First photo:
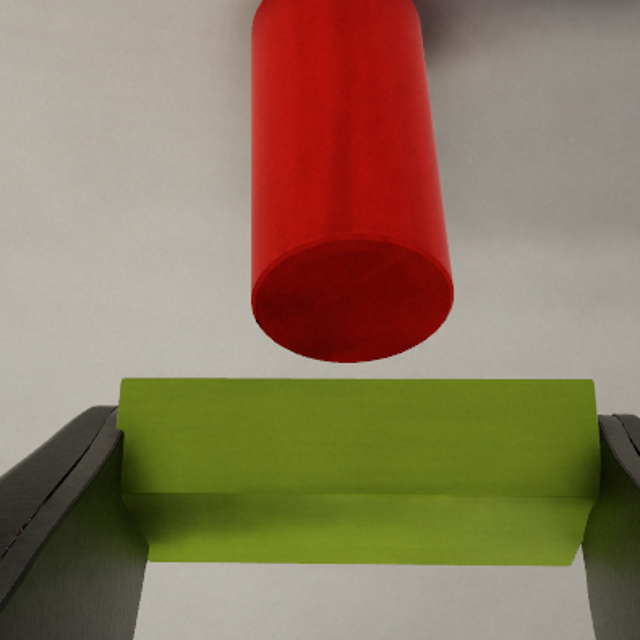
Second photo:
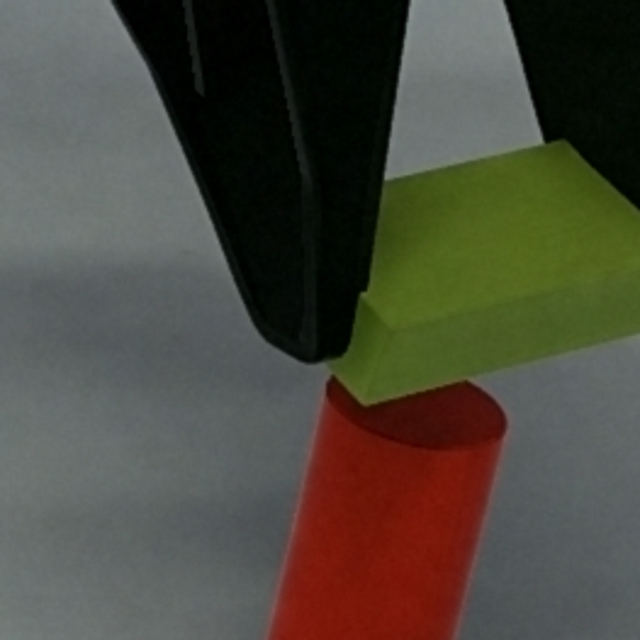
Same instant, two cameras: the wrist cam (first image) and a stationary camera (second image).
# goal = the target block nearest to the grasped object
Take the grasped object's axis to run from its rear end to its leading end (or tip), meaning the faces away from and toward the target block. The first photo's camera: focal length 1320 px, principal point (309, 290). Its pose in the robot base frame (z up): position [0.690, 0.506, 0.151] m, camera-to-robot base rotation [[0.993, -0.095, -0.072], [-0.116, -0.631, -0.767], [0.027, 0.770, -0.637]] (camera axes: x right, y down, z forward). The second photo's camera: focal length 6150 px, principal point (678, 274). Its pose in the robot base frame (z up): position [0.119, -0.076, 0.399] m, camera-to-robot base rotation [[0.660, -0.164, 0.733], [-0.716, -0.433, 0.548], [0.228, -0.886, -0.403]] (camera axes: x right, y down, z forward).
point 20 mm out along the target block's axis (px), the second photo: (450, 267)
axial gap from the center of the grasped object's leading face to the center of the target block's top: 15.3 mm
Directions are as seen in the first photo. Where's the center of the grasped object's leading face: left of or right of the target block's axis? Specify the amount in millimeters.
left, 0.3 mm
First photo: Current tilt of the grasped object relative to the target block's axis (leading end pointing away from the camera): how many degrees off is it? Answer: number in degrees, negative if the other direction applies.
-12
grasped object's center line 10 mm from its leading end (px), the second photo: (475, 248)
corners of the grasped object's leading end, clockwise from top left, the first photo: (120, 376), (594, 377), (564, 462), (155, 459)
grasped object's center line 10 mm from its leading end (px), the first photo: (356, 506)
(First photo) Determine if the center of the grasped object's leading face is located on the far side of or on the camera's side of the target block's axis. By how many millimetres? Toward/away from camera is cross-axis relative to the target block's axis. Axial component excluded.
far side, 2.4 mm
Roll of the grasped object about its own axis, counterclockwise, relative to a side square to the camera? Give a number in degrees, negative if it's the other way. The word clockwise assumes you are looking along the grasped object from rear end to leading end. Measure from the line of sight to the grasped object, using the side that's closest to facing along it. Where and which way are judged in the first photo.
+1
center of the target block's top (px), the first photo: (352, 304)
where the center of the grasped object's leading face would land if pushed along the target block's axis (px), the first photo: (350, 317)
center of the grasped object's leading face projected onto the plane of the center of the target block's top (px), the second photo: (427, 411)
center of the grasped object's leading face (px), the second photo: (452, 307)
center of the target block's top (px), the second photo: (417, 402)
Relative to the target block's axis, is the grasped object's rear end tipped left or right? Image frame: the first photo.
left
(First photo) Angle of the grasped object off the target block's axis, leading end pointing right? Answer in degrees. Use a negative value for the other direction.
+4
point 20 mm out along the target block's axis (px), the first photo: (361, 444)
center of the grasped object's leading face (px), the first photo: (357, 422)
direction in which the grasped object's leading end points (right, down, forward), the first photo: [0.02, -0.89, 0.46]
